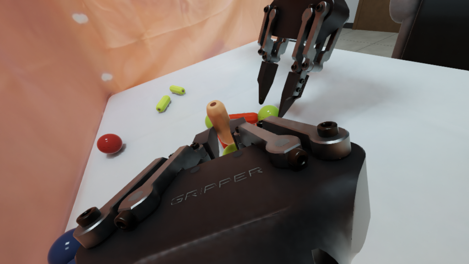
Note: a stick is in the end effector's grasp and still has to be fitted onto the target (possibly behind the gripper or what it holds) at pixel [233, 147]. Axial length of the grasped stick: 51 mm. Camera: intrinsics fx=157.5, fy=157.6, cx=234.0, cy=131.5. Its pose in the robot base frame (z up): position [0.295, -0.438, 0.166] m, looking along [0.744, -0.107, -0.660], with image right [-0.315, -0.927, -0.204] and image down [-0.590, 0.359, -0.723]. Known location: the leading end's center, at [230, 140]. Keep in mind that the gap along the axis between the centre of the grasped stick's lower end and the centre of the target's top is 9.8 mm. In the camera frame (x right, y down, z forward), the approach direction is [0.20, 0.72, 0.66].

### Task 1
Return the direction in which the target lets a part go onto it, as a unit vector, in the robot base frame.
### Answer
[0.00, 0.00, -1.00]

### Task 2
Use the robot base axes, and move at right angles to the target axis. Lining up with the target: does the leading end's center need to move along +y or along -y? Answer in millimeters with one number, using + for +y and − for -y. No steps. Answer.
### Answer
-0.3

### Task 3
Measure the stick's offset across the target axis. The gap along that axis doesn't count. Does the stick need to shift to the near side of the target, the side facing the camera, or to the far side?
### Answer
near

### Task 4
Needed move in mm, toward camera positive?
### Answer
2.6 mm

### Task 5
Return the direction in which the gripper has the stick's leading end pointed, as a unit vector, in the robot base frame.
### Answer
[0.02, -0.10, -1.00]

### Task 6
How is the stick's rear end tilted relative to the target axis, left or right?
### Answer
Left

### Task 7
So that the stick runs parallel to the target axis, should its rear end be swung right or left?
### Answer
Right
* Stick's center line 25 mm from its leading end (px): [222, 124]
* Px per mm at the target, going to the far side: 0.6
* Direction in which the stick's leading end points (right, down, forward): [0.29, 0.67, 0.68]
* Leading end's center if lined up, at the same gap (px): [231, 141]
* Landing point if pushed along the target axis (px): [232, 146]
